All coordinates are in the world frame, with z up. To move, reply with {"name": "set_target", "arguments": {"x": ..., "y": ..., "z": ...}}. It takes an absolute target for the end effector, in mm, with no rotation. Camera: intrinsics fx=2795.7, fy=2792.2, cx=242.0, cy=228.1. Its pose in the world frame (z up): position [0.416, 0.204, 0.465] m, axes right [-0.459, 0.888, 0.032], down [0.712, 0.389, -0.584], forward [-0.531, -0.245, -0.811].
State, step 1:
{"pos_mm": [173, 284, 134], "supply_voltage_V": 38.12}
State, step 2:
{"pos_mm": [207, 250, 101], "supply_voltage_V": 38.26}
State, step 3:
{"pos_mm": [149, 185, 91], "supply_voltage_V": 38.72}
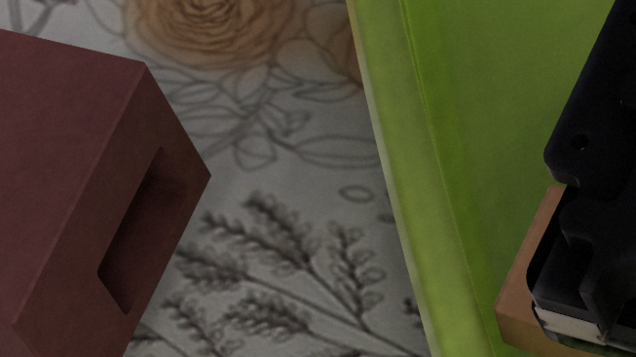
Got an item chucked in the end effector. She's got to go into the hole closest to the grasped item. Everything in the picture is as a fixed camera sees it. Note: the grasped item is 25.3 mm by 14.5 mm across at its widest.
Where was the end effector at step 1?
[173, 284, 134]
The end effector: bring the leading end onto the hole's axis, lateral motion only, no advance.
{"name": "set_target", "arguments": {"x": 159, "y": 186, "z": 86}}
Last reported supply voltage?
38.72 V
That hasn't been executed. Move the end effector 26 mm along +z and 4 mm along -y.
{"name": "set_target", "arguments": {"x": 149, "y": 181, "z": 117}}
